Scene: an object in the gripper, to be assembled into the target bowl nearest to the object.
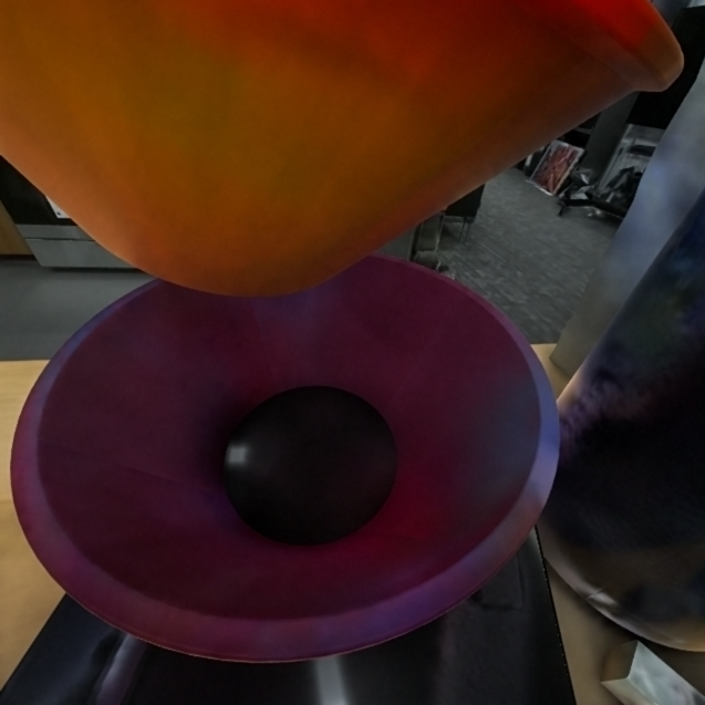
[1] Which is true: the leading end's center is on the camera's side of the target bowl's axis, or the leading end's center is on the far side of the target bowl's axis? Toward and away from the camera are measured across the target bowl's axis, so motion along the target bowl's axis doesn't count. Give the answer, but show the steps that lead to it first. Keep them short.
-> Leading end at x=230, y=210, target bowl at x=310, y=343
Gap along the axis ≈ 25.8 mm
Pushed straight in, it lands at x=247, y=296
Its miss has a component of 53.3 px away from the camera
Scale that way ≈ 2.06 px/mm
Offset = 53.3 / 2.06 = 25.9 mm
So: Far side

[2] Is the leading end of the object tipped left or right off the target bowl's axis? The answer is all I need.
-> Left

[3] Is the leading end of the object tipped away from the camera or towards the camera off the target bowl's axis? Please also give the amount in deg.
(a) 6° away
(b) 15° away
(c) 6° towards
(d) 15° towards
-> b
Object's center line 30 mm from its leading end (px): x=242, y=67
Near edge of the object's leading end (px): x=224, y=300
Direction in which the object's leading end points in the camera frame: [-0.36, 0.57, 0.74]
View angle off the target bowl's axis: 50°
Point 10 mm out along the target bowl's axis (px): x=308, y=312
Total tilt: 21°
